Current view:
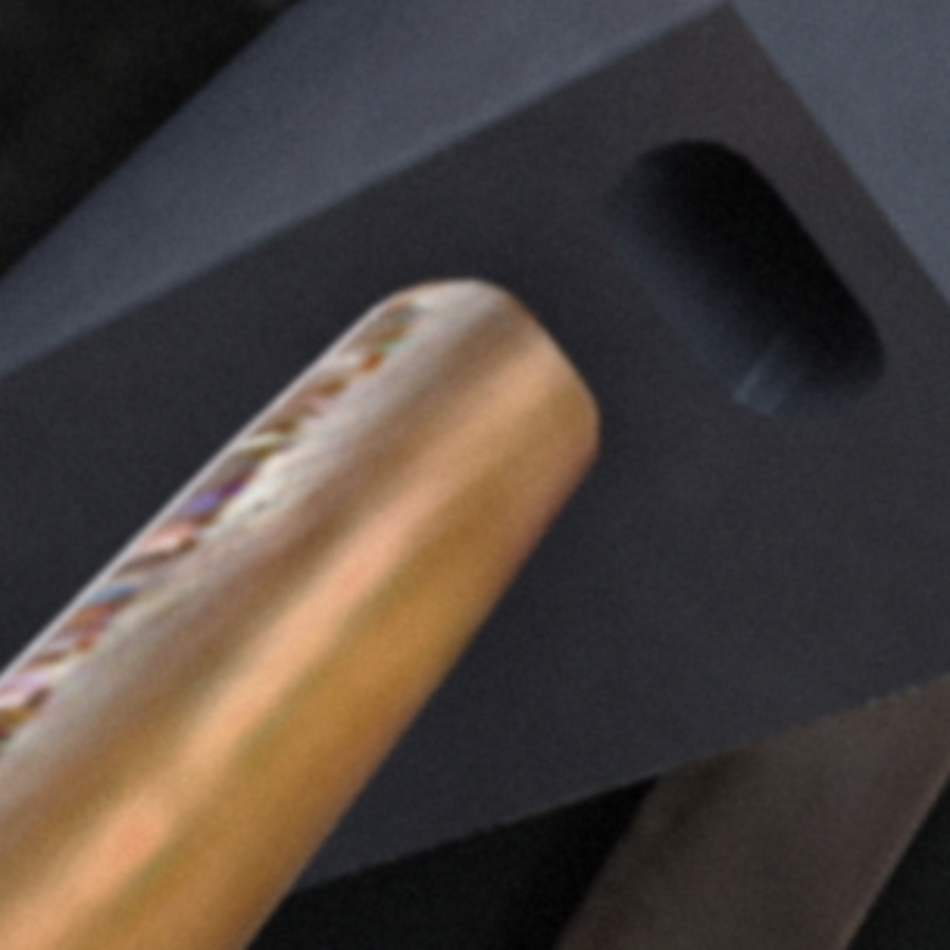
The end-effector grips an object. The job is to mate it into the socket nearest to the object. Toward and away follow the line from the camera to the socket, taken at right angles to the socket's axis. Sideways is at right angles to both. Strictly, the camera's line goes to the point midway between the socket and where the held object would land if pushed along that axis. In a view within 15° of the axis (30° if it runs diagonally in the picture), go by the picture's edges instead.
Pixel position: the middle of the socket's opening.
[741, 283]
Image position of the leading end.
[500, 365]
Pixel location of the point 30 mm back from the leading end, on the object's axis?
[103, 832]
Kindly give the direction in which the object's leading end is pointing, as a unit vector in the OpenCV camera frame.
[0.44, -0.57, 0.70]
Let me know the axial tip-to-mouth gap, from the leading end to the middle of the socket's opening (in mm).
9 mm
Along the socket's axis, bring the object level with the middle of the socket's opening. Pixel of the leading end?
[604, 244]
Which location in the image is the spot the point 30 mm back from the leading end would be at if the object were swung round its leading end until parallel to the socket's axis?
[105, 822]
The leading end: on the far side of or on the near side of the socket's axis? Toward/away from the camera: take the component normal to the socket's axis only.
far side
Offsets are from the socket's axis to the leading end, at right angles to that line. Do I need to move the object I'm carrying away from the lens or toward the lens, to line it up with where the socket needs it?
I need to move it toward the lens.
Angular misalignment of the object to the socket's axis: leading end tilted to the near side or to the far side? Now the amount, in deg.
near side, 1°
